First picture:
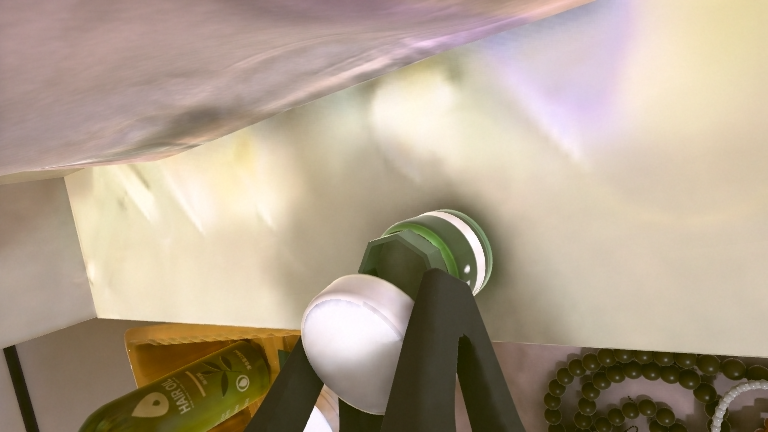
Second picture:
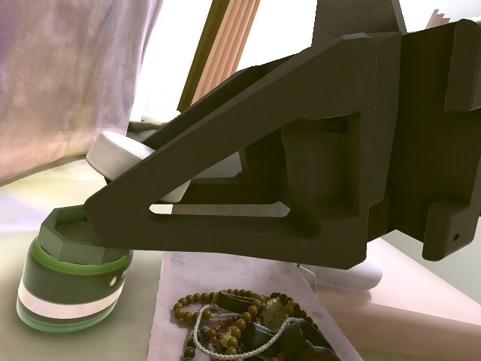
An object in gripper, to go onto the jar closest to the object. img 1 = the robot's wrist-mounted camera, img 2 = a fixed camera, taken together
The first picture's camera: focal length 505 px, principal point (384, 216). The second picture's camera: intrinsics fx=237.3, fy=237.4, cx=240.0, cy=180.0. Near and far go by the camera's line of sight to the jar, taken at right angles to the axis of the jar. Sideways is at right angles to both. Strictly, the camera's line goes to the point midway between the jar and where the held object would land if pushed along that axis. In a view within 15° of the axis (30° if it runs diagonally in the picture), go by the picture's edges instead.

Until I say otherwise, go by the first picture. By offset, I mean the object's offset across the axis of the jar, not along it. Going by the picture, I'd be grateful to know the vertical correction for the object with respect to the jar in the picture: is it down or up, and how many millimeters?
Up, 9.0 mm
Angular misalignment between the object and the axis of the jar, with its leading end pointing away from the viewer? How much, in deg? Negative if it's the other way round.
0
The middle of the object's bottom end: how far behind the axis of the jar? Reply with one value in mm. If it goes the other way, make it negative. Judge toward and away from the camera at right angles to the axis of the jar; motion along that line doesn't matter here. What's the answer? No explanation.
-1.5
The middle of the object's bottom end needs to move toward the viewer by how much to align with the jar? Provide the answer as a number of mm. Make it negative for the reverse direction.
-1.5
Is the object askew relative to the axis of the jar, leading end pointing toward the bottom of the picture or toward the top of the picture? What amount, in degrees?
10° up
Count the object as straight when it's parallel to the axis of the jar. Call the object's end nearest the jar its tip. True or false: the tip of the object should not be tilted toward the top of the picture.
True
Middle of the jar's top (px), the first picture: (396, 282)
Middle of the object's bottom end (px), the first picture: (376, 334)
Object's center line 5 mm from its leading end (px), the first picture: (365, 345)
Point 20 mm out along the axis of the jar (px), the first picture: (346, 306)
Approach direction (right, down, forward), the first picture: [0.60, -0.19, 0.77]
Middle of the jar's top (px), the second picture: (94, 223)
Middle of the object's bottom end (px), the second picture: (137, 178)
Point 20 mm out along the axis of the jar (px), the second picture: (110, 166)
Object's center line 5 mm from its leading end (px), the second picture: (144, 166)
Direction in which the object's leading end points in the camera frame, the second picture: [-0.50, 0.86, 0.08]
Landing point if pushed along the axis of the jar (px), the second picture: (123, 222)
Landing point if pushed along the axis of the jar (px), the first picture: (416, 310)
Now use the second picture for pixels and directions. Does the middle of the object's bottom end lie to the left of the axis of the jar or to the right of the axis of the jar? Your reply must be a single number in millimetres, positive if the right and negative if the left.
+8.4
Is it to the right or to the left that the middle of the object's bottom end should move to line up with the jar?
Left
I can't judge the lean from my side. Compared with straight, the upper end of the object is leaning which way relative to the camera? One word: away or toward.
away
